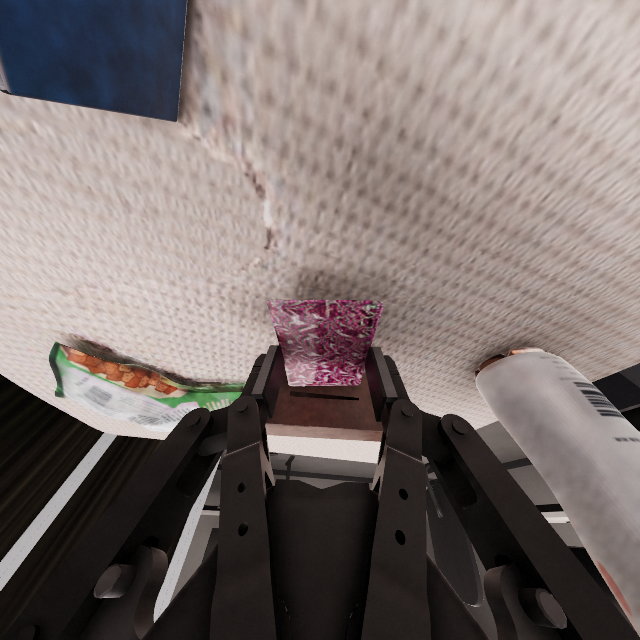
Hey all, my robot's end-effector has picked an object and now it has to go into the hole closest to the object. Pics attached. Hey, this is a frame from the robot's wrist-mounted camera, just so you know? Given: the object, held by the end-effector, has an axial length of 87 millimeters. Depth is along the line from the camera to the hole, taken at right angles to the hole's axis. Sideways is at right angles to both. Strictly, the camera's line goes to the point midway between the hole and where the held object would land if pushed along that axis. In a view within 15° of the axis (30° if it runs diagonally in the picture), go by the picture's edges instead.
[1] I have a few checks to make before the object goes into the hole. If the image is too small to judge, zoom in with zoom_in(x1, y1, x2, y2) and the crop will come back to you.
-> zoom_in(250, 240, 440, 430)
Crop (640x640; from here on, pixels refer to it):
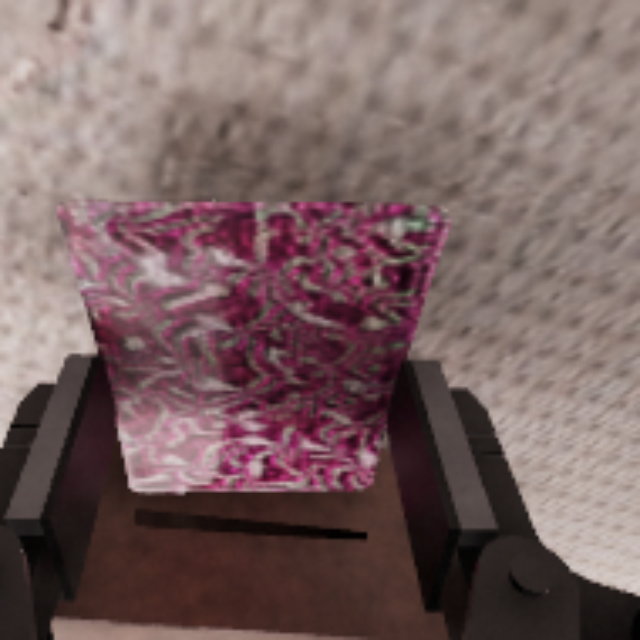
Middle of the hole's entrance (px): (253, 528)
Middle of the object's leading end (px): (250, 490)
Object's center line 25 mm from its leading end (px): (250, 435)
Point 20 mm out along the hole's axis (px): (271, 489)
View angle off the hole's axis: 28°
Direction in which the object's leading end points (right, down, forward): [0.02, 0.72, 0.70]
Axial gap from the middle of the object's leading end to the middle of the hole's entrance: 13.7 mm
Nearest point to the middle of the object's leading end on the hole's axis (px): (265, 502)
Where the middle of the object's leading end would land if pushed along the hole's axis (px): (239, 517)
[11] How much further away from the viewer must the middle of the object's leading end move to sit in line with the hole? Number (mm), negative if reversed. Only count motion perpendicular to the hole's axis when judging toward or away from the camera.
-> -1.0
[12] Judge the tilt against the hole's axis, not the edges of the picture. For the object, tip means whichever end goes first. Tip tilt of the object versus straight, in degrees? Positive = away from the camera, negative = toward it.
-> +7°
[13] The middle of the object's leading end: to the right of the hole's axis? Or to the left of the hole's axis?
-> Left
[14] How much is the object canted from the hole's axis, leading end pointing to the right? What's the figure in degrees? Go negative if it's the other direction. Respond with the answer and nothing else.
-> +10
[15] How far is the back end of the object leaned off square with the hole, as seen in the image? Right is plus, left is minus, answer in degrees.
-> -10°
